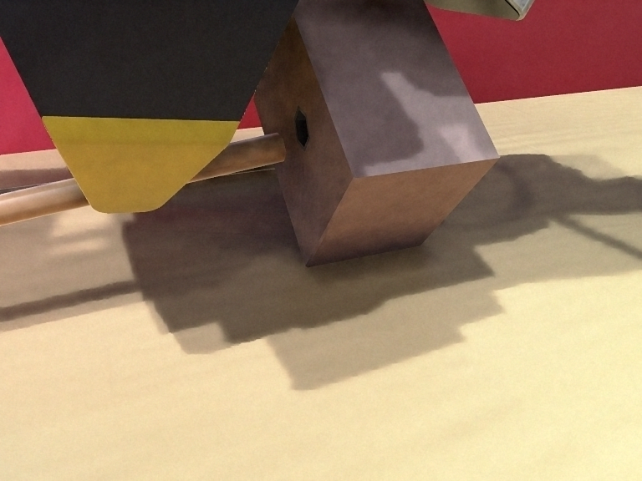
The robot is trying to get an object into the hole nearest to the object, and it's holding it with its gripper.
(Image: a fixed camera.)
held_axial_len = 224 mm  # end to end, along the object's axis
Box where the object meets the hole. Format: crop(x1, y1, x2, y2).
crop(160, 80, 340, 260)
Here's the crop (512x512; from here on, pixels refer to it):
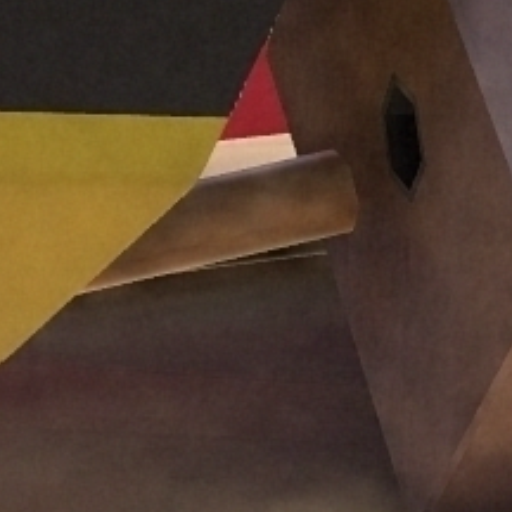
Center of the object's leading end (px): [343, 190]
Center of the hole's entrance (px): [402, 137]
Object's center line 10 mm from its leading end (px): [243, 212]
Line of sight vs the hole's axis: 70.5°
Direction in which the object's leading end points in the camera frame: [0.90, -0.27, 0.35]
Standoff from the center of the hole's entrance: 0.0049 m
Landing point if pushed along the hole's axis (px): [392, 184]
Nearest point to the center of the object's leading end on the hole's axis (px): [351, 143]

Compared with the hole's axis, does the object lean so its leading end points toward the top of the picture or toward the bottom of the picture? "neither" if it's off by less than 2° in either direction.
Up

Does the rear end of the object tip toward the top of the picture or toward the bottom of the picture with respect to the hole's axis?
Down

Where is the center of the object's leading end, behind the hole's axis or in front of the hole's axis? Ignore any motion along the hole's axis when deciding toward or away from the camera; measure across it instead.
Behind

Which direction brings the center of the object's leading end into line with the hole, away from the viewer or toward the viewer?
Toward

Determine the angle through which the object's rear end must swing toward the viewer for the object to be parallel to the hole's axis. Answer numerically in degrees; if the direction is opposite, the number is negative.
-1.8
